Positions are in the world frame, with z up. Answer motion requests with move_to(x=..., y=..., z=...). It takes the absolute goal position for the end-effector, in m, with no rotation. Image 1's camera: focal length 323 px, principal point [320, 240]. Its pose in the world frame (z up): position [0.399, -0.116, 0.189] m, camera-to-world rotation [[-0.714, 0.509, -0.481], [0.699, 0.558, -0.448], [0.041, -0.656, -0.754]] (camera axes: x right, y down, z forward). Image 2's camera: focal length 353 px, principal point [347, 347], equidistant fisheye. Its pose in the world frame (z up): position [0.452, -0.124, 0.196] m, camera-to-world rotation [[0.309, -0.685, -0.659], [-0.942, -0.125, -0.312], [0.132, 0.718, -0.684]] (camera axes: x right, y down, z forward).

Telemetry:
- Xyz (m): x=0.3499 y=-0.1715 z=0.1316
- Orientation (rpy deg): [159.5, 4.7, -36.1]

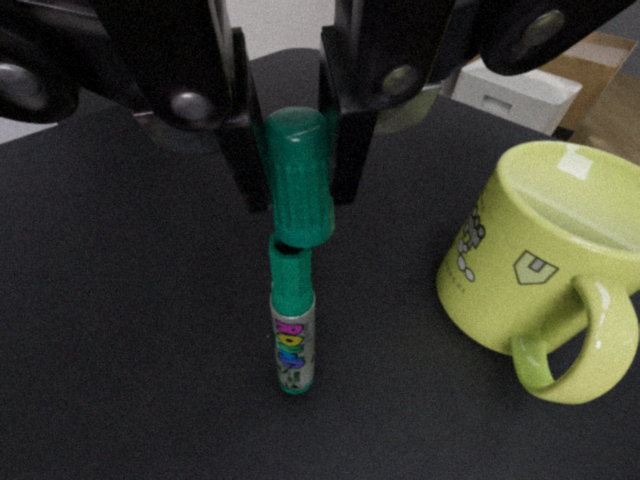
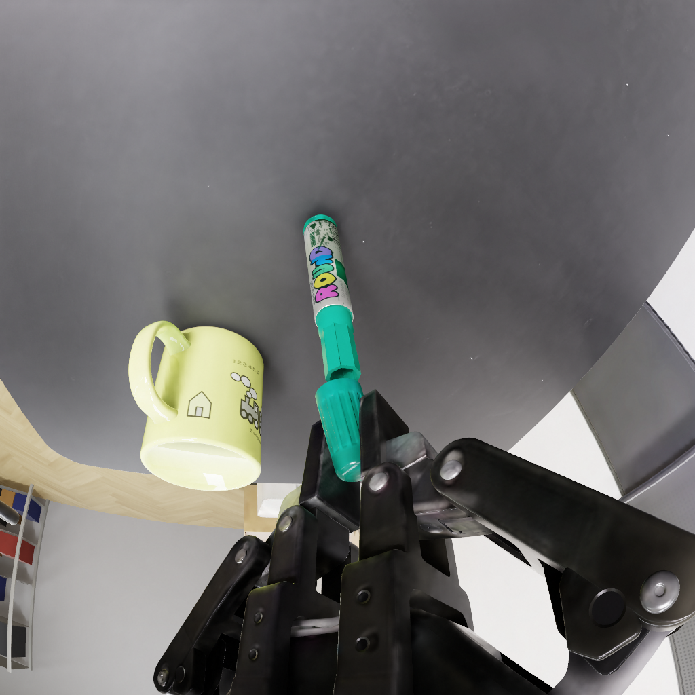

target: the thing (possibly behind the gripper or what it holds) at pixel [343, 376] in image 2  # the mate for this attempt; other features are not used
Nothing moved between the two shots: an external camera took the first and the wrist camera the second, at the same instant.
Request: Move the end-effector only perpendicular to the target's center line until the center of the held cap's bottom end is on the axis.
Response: move_to(x=0.3552, y=-0.1722, z=0.1316)
